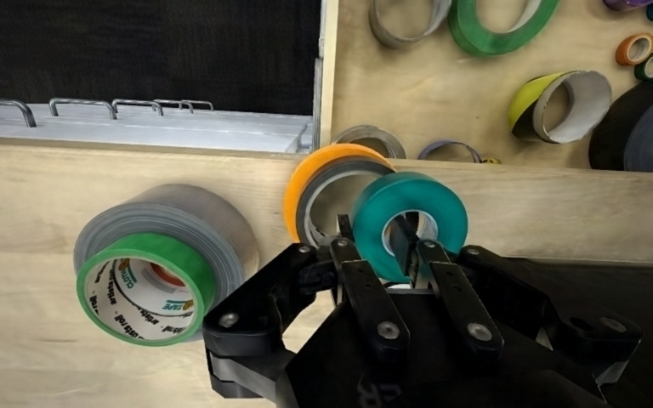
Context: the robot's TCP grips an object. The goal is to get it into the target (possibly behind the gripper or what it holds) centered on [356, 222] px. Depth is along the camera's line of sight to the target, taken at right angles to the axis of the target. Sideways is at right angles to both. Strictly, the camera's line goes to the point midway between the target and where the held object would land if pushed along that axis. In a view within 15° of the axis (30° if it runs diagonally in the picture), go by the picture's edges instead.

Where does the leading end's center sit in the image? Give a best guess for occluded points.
(400, 222)
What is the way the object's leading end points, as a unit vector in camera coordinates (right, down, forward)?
[-0.01, -0.36, 0.93]
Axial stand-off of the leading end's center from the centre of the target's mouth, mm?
15.9 mm
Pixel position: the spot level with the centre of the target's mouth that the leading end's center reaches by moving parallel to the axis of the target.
(395, 212)
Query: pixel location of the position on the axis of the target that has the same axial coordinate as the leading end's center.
(359, 232)
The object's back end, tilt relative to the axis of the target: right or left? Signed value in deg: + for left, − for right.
-1
